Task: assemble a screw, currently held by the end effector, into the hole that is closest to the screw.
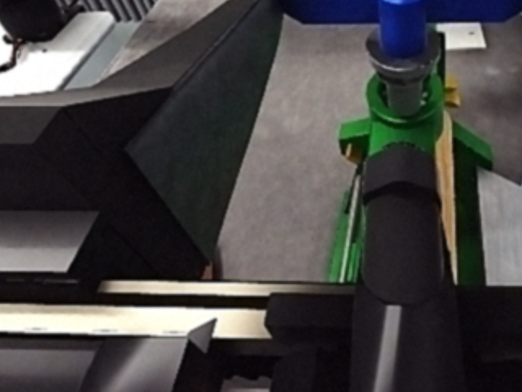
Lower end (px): (404, 104)
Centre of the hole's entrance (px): (404, 88)
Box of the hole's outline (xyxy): [378, 70, 430, 110]
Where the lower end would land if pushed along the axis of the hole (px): (405, 110)

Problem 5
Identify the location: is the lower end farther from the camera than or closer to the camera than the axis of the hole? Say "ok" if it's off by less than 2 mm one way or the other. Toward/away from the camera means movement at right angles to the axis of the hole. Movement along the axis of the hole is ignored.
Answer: Closer

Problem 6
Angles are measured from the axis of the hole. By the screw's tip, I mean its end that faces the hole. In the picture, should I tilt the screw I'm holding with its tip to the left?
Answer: No

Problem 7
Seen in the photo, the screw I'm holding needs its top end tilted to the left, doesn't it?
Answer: Yes
